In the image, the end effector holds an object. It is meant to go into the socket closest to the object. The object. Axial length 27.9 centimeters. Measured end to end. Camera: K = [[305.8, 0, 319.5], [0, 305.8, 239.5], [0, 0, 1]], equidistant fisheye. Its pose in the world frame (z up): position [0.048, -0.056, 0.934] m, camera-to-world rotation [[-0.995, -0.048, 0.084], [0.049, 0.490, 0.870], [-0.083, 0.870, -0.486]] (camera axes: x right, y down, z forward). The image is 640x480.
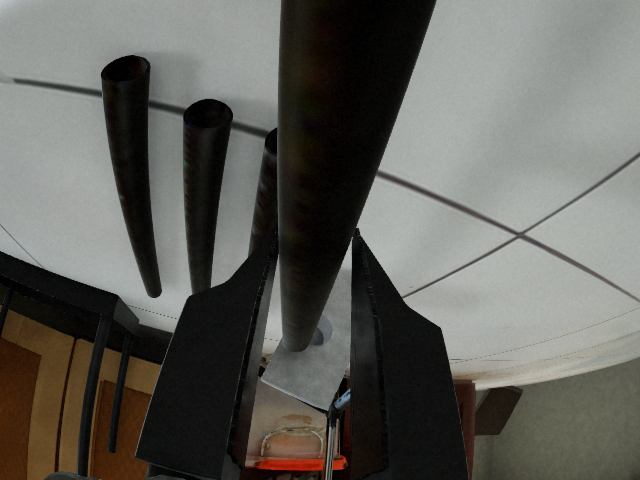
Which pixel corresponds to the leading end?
(296, 339)
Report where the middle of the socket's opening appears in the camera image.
(316, 330)
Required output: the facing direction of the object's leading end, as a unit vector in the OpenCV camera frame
[-0.10, 0.49, 0.87]
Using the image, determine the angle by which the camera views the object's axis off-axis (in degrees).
11
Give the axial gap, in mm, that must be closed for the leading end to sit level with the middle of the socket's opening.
Unclear when looking along the axis: probably 0 to 17 mm. A look from the side would settle it.
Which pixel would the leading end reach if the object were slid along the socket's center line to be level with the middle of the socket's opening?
(295, 340)
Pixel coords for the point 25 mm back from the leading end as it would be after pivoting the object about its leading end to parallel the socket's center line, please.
(300, 332)
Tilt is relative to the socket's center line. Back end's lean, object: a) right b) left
b
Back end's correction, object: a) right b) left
a
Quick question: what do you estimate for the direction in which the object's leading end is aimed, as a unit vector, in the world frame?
[0.15, 0.99, 0.01]
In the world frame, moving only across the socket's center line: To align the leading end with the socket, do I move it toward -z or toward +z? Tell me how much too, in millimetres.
8.5 mm -z
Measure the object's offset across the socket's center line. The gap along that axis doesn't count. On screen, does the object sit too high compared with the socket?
No
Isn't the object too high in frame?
No
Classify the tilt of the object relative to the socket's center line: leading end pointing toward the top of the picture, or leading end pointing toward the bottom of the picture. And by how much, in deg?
1° down
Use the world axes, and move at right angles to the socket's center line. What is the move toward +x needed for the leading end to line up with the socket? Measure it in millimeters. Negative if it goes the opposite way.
-12.5
